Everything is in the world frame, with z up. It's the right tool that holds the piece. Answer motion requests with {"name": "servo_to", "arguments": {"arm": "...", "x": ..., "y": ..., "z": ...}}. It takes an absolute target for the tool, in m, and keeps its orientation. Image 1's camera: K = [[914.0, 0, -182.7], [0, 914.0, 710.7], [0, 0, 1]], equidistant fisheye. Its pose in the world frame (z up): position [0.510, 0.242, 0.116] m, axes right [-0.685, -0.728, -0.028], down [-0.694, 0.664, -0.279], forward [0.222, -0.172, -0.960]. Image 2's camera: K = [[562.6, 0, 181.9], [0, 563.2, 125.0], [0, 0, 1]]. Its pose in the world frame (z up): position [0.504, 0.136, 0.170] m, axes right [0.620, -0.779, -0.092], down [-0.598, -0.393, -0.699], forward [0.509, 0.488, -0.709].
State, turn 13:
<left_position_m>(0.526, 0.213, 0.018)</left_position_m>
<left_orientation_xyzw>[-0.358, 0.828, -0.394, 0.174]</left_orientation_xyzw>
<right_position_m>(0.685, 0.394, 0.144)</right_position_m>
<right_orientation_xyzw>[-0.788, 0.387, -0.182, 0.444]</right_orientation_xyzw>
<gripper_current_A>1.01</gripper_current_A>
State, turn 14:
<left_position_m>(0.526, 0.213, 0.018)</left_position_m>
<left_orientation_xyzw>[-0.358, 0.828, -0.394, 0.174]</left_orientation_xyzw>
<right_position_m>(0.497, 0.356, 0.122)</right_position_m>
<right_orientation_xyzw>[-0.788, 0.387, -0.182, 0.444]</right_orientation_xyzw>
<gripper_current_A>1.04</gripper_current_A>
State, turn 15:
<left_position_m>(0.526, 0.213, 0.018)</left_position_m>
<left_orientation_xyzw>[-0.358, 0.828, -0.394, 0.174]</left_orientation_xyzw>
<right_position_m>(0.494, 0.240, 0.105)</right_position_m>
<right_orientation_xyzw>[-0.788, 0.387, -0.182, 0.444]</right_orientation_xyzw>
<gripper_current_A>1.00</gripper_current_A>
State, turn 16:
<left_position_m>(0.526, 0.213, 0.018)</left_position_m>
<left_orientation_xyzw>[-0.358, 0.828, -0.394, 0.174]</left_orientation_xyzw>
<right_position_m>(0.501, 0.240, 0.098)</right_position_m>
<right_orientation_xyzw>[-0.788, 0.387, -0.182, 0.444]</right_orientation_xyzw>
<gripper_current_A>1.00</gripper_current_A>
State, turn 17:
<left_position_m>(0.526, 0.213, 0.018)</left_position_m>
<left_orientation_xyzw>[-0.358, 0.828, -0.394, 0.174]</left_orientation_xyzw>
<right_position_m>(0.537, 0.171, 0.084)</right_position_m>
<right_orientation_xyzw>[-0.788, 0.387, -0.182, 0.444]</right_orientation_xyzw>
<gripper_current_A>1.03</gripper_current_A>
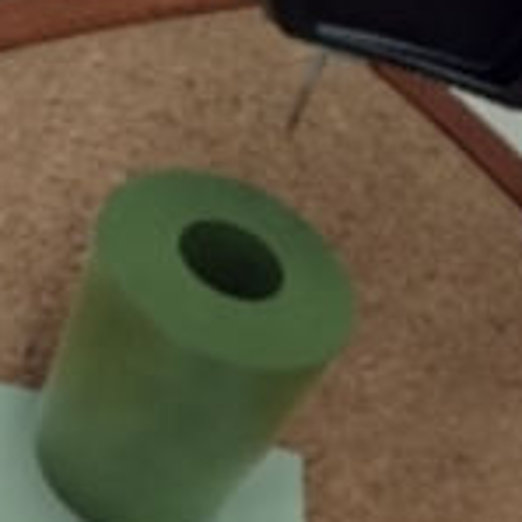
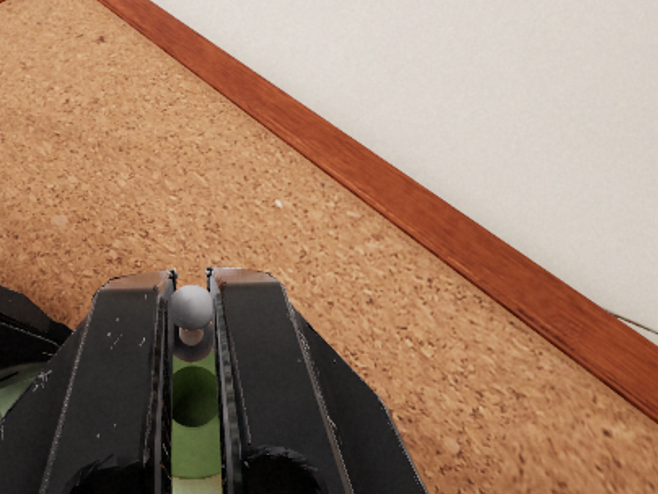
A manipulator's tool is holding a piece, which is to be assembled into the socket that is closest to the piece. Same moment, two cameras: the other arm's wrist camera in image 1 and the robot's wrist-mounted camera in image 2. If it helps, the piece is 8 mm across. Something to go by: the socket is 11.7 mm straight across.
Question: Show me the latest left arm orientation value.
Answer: [-0.358, 0.828, -0.394, 0.174]
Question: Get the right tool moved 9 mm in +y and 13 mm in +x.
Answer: {"name": "servo_to", "arguments": {"arm": "right", "x": 0.550, "y": 0.180, "z": 0.084}}
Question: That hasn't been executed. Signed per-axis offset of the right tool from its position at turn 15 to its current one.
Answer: (0.043, -0.069, -0.021)
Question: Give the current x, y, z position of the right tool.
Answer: (0.537, 0.171, 0.084)
